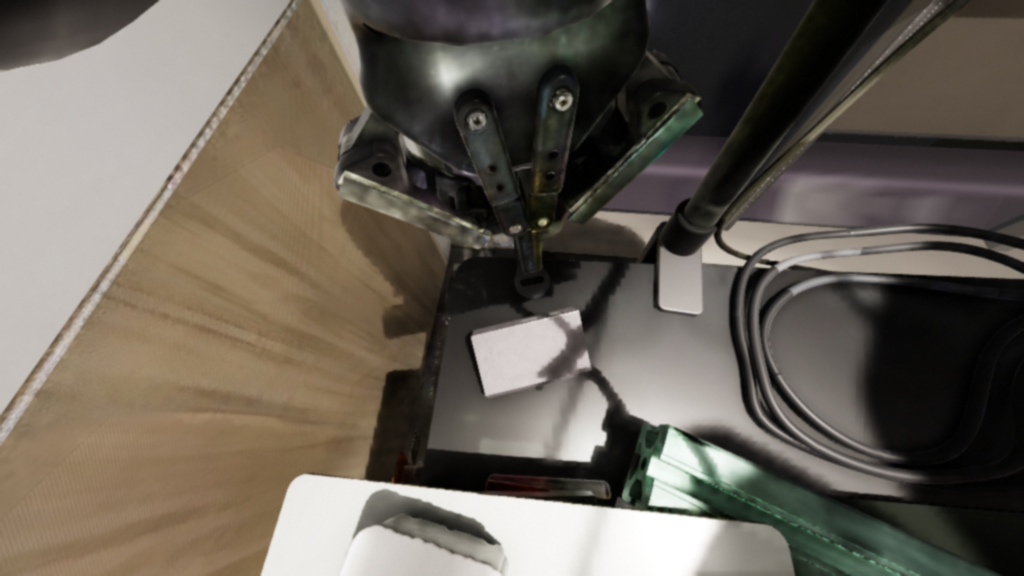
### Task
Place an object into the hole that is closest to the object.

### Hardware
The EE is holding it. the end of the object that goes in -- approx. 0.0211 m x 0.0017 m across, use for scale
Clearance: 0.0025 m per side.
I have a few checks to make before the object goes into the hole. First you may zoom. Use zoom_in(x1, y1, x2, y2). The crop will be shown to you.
zoom_in(490, 260, 590, 360)
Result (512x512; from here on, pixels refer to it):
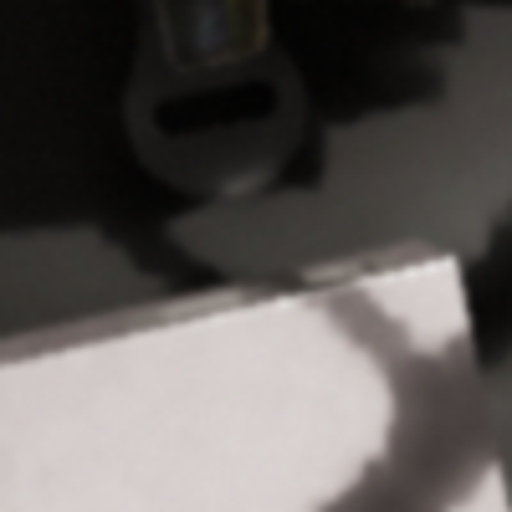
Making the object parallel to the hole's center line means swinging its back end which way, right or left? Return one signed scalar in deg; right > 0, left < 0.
-1
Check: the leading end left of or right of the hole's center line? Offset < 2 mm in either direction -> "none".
none
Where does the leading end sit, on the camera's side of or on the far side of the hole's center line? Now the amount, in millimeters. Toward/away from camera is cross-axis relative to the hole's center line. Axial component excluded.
Hard to tell from this view: probably between 4.0 mm to the camera's side and 9.0 mm to the far side. I'd look again from closer, or from another side.
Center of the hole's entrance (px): (260, 290)
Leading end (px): (233, 196)
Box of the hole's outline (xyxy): [151, 263, 373, 320]
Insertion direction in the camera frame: [0.23, 0.97, 0.10]
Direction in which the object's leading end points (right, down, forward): [0.21, 0.97, 0.12]
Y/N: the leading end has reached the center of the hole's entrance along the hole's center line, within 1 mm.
No
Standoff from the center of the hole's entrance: 11.2 mm
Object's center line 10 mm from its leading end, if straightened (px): (215, 114)
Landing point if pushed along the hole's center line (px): (254, 288)
